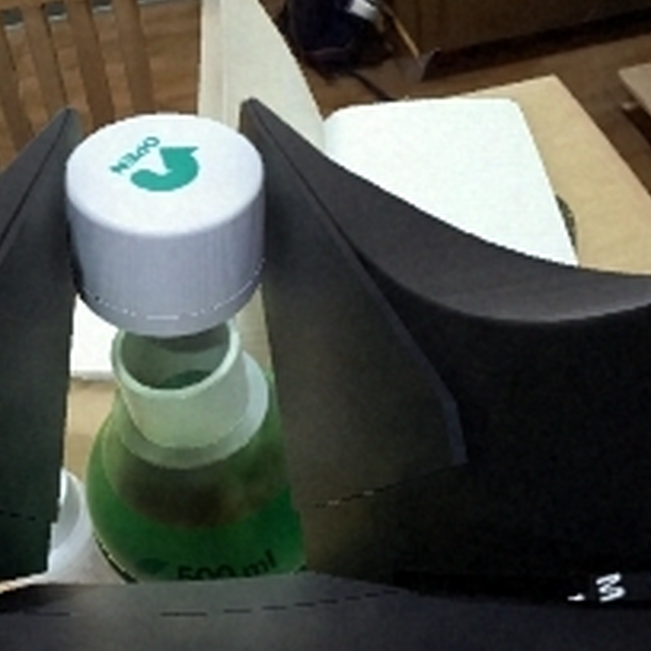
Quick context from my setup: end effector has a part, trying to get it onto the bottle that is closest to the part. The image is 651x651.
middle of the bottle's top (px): (174, 344)
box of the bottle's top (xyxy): [108, 294, 240, 398]
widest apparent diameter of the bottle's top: 133 px
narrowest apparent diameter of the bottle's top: 101 px
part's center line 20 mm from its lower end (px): (163, 168)
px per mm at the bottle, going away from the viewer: 4.0
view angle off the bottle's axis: 39°
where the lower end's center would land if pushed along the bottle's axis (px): (190, 356)
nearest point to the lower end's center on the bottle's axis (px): (148, 253)
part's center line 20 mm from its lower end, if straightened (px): (142, 172)

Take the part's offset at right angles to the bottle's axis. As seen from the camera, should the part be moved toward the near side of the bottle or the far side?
far

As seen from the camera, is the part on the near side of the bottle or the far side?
near
